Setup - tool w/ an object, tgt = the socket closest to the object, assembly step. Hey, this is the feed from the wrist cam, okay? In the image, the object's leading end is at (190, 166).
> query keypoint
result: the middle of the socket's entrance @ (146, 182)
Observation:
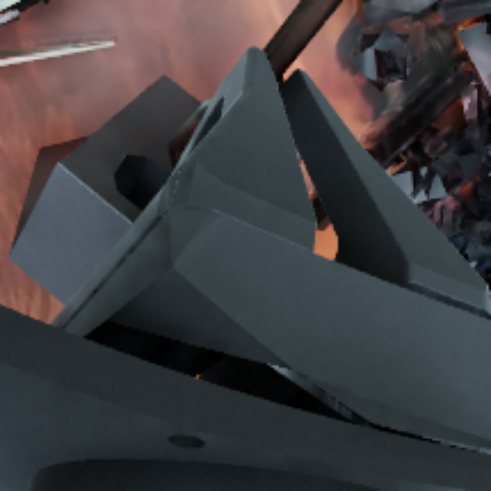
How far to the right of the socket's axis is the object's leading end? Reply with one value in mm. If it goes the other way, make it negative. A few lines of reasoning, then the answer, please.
Leading end at (190, 166), socket at (146, 182)
Gap along the axis ≈ 11.4 mm
Pushed straight in, it lands at (172, 191)
Its miss has a component of 26.5 px right
Scale that way ≈ 3.62 px/mm
Offset = 26.5 / 3.62 = 7.3 mm
So: 7.3

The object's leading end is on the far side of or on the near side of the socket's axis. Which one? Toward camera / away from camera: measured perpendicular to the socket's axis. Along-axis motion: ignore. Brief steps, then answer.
Leading end at (190, 166), socket at (146, 182)
Gap along the axis ≈ 11.4 mm
Pushed straight in, it lands at (172, 191)
Its miss has a component of 7.9 px to the far side
Scale that way ≈ 2.45 px/mm
Offset = 7.9 / 2.45 = 3.2 mm
So: Far side

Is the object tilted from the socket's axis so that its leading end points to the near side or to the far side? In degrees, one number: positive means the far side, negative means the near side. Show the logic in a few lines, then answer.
Leading end at (190, 166)
50 mm back along its center line: (287, 43)
If it were straight, that would be at (287, 30)
The difference has a component of 9.7 px to the near side
At about 2.01 px/mm, that's 9.7 / 2.01 = 4.8 mm
Its rear end leans asin(4.8 / 50) = 6° that way, so its leading end points to the far side
So: 6
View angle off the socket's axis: 47 deg
